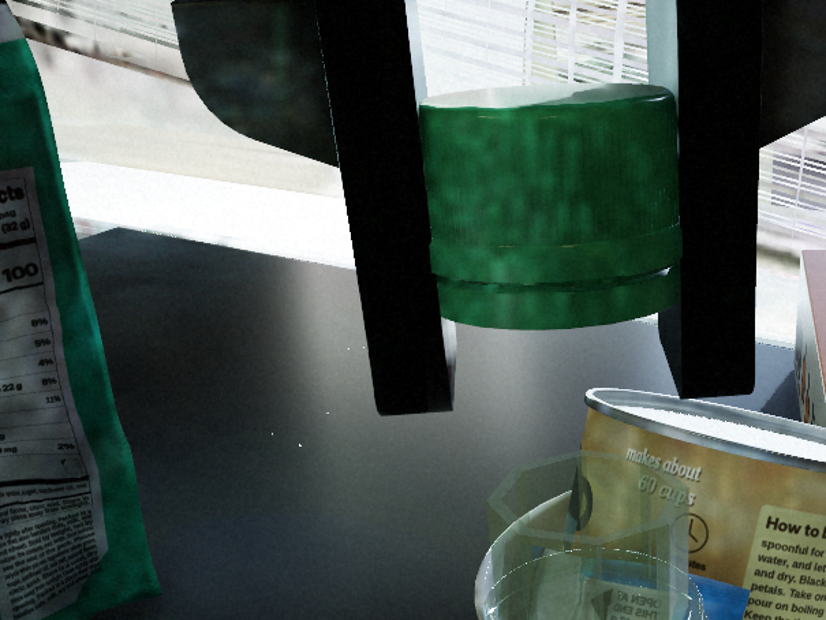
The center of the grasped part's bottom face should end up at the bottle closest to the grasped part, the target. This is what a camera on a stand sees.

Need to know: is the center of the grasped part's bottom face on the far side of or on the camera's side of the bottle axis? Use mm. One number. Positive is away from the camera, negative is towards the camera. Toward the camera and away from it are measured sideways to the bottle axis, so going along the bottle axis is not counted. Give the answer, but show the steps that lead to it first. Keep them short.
Leading end at (558, 297), bottle at (588, 494)
Gap along the axis ≈ 19.1 mm
Pushed straight on, it lands at (567, 471)
Its miss has a component of 23.0 px away from the camera
Scale that way ≈ 4.41 px/mm
Offset = 23.0 / 4.41 = 5.2 mm
Answer: 5.2

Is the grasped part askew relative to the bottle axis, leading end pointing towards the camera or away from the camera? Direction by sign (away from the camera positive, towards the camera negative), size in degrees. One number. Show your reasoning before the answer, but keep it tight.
If it were straight, the grasped part would be seen about 71° from end-on
It's seen about 77° from end-on
Its top leans 77 - 71 = 6° away from the camera, so its leading end points towards the camera
Answer: -6

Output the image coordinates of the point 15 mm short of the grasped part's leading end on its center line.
(547, 134)

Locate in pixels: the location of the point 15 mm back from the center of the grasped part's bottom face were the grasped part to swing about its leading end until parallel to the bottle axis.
(550, 137)

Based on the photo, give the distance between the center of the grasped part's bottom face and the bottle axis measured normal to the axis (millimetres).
5.6 mm
